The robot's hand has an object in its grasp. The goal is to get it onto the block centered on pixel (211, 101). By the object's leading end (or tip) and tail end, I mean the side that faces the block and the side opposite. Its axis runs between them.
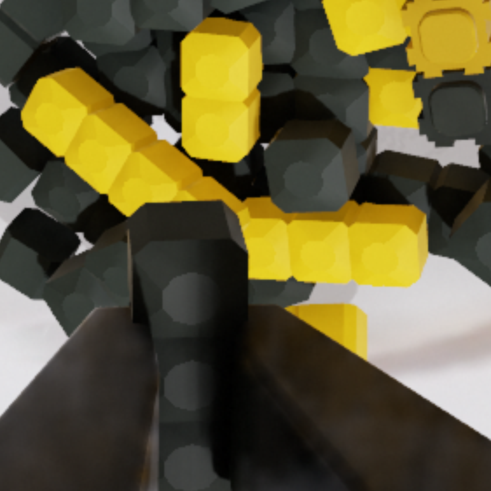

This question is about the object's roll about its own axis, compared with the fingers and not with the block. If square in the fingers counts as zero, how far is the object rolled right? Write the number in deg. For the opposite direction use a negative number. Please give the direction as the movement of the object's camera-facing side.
-1
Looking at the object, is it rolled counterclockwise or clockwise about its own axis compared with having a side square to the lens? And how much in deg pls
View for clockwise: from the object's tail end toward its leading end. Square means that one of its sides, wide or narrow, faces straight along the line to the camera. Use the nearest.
clockwise, 8 degrees
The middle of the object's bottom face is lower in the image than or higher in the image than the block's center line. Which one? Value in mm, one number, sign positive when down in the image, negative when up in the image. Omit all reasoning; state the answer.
1.8
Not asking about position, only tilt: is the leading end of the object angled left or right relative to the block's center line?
left
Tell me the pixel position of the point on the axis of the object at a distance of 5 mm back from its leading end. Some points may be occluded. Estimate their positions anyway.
(188, 367)
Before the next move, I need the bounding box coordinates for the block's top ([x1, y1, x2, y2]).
[177, 36, 246, 165]
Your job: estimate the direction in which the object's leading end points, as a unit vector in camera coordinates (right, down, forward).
[-0.03, -0.38, 0.92]
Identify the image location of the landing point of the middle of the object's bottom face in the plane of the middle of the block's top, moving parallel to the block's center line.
(309, 130)
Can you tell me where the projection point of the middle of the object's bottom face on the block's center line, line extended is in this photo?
(56, 289)
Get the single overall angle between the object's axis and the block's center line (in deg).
23 degrees
